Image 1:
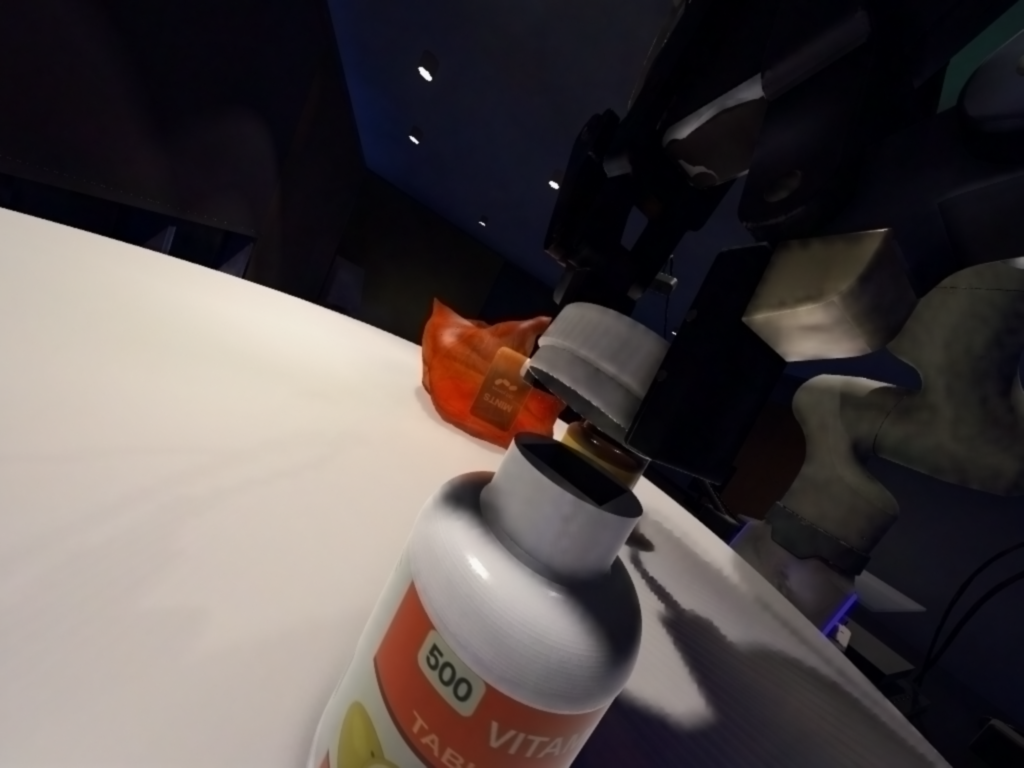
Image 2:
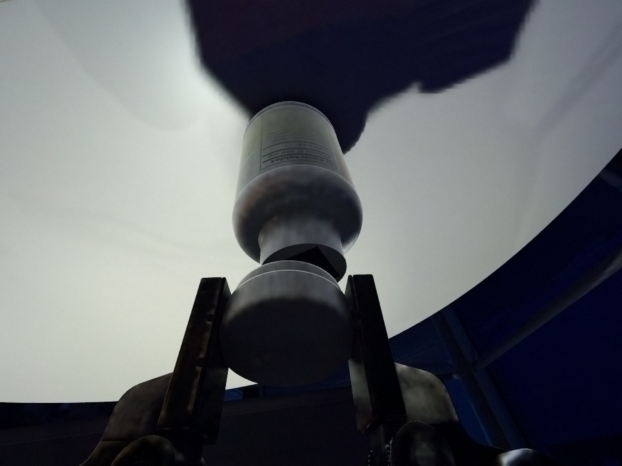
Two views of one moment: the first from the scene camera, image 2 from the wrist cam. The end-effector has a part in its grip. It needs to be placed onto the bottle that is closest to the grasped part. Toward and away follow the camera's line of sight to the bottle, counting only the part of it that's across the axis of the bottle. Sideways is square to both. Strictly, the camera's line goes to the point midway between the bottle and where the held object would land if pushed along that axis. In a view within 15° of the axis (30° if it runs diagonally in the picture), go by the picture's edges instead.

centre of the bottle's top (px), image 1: [576, 468]
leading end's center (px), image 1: [585, 410]
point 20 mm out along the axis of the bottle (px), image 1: [618, 391]
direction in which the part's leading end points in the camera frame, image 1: [-0.62, 0.78, -0.03]
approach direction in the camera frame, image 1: [-0.44, 0.89, 0.14]
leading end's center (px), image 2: [288, 304]
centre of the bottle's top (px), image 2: [303, 272]
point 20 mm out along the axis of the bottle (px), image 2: [309, 323]
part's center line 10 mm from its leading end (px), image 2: [288, 328]
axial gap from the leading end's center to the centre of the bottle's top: 12.3 mm
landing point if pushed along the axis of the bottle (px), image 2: [287, 274]
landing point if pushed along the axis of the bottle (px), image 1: [561, 453]
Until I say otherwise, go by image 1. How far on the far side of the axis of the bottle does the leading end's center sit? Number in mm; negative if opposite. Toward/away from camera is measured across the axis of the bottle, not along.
4.3
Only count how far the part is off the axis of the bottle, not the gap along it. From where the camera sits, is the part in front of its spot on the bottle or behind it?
behind
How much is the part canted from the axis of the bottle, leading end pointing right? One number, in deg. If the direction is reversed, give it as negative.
-9
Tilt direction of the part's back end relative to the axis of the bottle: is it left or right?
right
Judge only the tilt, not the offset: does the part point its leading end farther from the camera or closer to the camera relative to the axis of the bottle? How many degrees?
13° closer
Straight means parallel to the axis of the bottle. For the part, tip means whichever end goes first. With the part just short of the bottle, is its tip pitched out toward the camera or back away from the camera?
Out toward the camera
